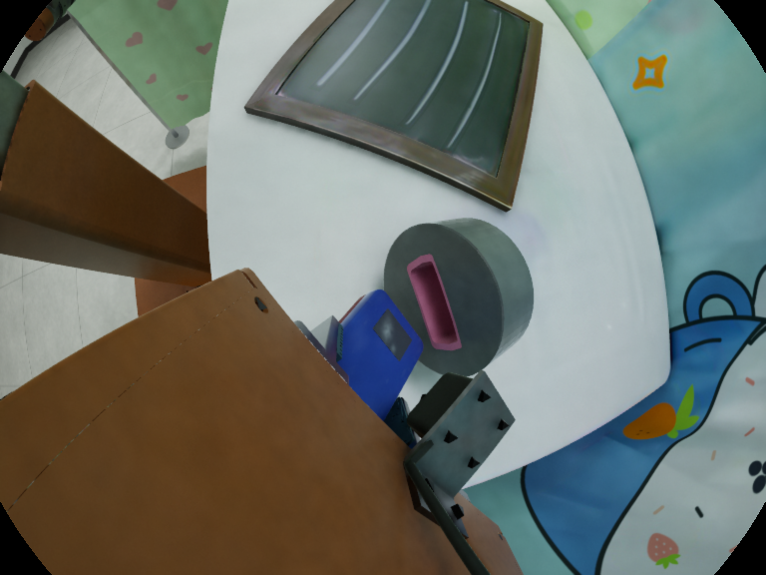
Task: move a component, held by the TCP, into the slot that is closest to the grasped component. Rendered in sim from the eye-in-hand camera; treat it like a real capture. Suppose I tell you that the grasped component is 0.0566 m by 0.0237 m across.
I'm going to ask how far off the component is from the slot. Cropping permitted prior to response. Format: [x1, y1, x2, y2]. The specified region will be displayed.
[240, 200, 480, 440]
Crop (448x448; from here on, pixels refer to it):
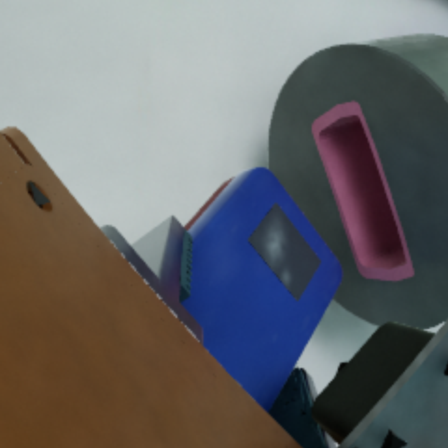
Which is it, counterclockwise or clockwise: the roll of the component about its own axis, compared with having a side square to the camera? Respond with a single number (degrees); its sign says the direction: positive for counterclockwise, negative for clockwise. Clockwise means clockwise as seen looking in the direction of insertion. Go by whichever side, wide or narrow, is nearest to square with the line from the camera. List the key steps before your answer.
Across its leading end, its midline runs from (248, 170) to (324, 271)
Square to the camera, that would run from (232, 185) to (343, 260)
So it's rolled about 26° clockwise
Answer: -26
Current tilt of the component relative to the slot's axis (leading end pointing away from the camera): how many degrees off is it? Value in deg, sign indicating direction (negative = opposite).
11
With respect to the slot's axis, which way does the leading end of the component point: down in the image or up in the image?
up
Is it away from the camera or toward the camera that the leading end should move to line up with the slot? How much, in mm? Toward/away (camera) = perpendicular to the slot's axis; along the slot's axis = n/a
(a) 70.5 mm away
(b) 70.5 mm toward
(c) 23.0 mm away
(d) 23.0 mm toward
d
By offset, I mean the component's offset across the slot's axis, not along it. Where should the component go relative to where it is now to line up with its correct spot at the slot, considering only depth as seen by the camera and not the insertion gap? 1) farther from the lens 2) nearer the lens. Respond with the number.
2
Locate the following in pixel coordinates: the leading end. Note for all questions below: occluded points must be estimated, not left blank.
(287, 223)
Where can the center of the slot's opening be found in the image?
(361, 195)
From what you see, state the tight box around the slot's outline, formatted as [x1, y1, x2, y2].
[319, 115, 404, 269]
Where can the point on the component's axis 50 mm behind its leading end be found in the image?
(220, 318)
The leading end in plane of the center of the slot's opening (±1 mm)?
no
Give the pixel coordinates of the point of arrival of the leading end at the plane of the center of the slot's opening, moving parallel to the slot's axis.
(323, 208)
